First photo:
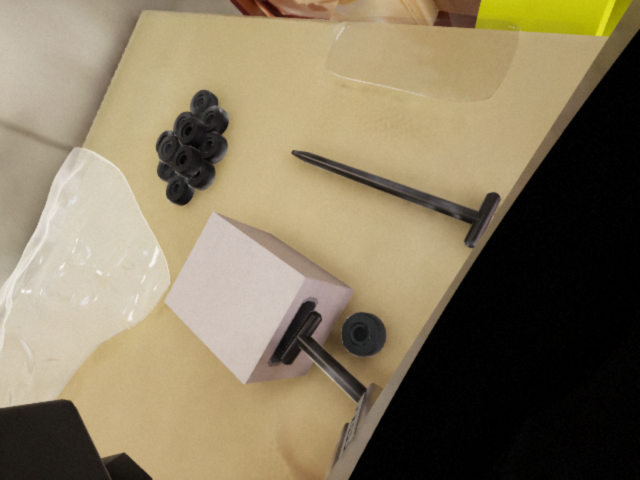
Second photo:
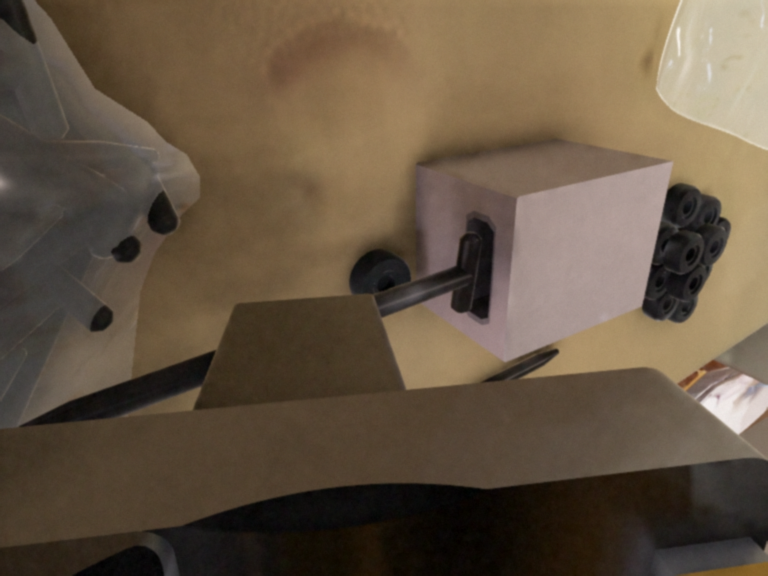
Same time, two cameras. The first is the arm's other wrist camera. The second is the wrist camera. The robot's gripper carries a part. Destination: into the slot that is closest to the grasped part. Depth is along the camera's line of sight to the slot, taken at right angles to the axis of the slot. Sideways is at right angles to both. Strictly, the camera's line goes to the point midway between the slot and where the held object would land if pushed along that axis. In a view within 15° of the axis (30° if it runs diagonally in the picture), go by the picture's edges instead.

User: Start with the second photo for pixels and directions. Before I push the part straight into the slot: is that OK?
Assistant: No. Tilt the part's rear end 3° up in the image and 6° away from the camera, pivoting on its leading end. Roll it 6° counterclockwise, as seen from its rear end. Then slide it straight in.
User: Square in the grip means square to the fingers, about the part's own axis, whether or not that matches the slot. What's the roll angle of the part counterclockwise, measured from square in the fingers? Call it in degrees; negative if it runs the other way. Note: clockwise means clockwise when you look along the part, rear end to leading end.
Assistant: -10
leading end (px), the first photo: (296, 333)
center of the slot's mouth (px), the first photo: (293, 332)
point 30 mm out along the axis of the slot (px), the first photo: (364, 391)
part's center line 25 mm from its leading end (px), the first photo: (349, 384)
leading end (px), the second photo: (473, 271)
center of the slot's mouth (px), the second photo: (478, 269)
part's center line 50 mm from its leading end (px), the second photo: (269, 345)
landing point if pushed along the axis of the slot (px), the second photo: (477, 270)
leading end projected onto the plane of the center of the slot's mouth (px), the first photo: (294, 331)
